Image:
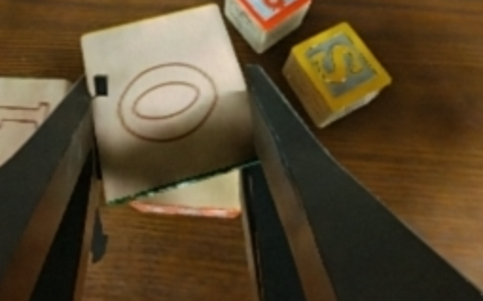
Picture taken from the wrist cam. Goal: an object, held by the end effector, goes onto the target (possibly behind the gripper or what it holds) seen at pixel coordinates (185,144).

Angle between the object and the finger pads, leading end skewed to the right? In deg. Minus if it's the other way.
-1

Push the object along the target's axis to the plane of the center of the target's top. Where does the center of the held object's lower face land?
(170, 134)

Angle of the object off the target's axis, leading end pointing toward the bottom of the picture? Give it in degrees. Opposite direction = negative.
-4

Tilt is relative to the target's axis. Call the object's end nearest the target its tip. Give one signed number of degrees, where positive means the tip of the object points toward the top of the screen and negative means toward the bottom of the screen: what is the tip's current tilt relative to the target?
4

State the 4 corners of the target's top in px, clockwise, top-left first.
(138, 86), (235, 90), (241, 212), (129, 204)

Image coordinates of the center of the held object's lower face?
(165, 117)

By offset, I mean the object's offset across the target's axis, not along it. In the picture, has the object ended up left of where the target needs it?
Yes

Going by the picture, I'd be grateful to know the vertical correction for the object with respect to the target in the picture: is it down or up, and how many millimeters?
Down, 2.6 mm

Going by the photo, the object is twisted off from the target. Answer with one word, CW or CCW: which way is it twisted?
CCW

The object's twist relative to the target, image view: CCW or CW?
CCW

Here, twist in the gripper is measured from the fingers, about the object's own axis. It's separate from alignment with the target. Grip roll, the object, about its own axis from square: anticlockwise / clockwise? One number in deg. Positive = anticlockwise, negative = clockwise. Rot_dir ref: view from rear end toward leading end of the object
15

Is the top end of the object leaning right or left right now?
Right

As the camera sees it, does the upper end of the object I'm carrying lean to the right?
Yes

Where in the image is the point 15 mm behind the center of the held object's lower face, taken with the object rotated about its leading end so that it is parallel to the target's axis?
(161, 101)
